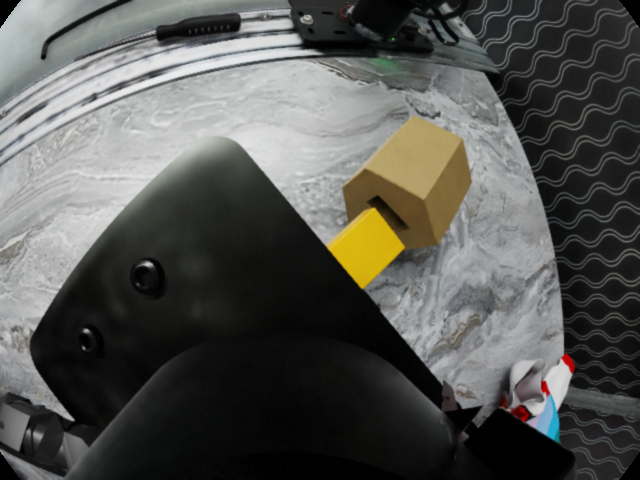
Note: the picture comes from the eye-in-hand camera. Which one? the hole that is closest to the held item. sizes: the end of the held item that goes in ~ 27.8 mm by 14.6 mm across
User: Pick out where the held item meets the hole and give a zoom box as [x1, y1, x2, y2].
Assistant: [340, 120, 510, 290]
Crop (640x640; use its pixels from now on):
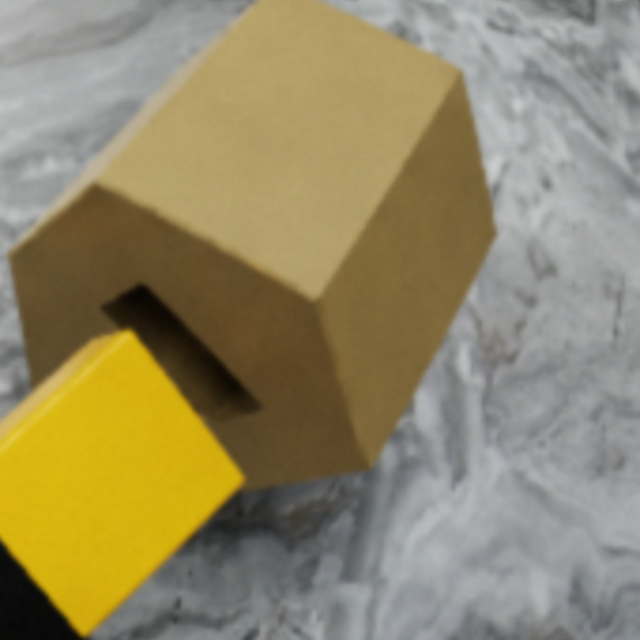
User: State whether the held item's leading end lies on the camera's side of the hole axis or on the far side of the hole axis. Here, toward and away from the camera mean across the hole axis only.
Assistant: camera's side
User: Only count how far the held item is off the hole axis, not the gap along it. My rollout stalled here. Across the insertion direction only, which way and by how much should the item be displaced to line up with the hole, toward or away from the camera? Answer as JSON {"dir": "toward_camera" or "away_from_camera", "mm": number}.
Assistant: {"dir": "away_from_camera", "mm": 16.2}
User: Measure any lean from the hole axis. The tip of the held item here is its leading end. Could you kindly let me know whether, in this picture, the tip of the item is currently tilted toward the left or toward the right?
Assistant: The tip is tilted toward the right.
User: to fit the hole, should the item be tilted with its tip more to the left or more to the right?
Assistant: left
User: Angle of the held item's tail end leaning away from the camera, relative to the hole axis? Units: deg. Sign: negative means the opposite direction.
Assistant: 7
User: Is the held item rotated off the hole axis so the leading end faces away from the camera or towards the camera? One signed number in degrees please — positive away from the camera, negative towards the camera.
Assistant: -7
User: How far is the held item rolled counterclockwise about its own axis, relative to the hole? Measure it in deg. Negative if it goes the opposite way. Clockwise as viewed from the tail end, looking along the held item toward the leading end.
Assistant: -1
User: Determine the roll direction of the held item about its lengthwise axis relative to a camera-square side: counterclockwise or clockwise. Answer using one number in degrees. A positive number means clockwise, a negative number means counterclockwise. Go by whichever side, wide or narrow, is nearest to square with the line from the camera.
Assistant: 15
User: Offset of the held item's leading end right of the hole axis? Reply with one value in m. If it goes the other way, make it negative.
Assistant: 0.0033
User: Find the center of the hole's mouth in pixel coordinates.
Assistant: (180, 356)
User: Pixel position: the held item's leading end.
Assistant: (170, 406)
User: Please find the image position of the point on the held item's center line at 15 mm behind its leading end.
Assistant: (96, 476)
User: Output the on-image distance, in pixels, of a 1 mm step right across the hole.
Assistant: 6.0
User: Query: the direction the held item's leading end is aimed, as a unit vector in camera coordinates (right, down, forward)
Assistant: [0.74, -0.66, 0.14]
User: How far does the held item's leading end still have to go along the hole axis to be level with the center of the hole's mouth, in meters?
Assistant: 0.0171 m
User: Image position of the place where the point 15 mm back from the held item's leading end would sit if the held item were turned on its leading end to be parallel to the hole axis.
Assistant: (112, 484)
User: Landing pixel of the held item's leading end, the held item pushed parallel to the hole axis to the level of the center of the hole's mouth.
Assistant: (229, 326)
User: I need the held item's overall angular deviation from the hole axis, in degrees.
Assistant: 11 degrees
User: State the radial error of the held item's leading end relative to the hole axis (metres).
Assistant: 0.0166 m
